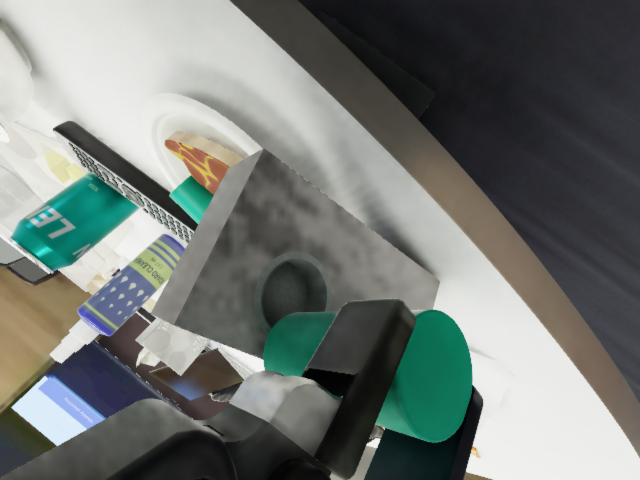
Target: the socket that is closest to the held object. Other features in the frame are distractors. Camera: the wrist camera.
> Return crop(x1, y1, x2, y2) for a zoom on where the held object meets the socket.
crop(210, 200, 490, 480)
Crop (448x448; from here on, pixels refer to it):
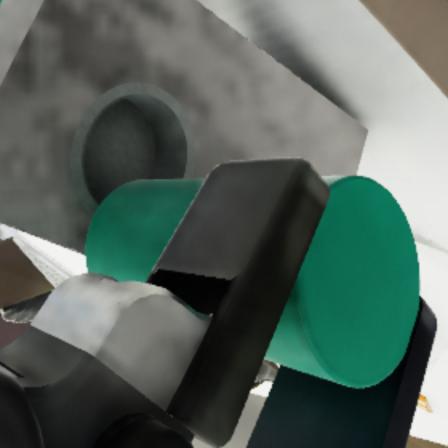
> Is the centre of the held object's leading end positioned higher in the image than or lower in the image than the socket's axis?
lower
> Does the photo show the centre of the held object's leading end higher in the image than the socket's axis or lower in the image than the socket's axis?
lower
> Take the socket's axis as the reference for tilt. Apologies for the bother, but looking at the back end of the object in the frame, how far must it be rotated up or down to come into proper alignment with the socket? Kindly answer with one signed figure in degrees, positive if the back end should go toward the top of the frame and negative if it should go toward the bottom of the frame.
-6°
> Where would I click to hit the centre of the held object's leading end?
(141, 245)
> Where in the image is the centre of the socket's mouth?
(138, 156)
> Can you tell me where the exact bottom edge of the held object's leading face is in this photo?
(129, 314)
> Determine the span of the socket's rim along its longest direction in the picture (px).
126
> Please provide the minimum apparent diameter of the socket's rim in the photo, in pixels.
104
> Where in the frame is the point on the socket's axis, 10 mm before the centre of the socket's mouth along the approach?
(160, 159)
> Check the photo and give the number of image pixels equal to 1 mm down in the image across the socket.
4.0
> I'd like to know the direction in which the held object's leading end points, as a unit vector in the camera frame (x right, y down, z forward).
[-0.60, 0.17, 0.78]
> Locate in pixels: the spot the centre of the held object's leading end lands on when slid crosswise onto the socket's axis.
(160, 159)
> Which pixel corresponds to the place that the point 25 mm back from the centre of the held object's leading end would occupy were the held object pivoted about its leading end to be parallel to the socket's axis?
(211, 270)
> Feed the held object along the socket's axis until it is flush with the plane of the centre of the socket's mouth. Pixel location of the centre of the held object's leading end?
(119, 237)
